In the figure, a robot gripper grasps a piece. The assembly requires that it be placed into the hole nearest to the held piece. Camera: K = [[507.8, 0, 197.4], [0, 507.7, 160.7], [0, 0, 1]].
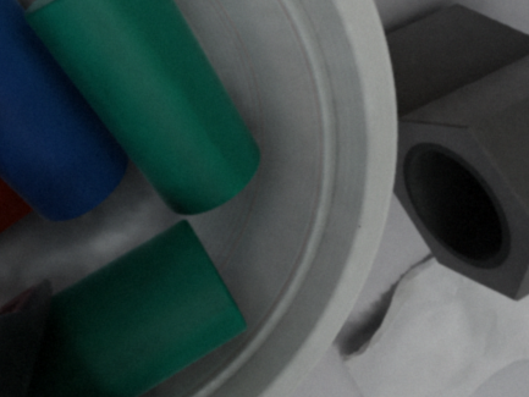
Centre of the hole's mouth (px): [450, 205]
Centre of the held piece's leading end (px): [216, 271]
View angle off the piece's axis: 89°
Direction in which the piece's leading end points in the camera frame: [0.86, -0.49, 0.10]
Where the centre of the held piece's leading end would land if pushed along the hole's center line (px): [426, 165]
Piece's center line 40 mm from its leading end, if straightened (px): [58, 351]

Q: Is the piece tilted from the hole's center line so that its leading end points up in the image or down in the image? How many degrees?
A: Up, 4°
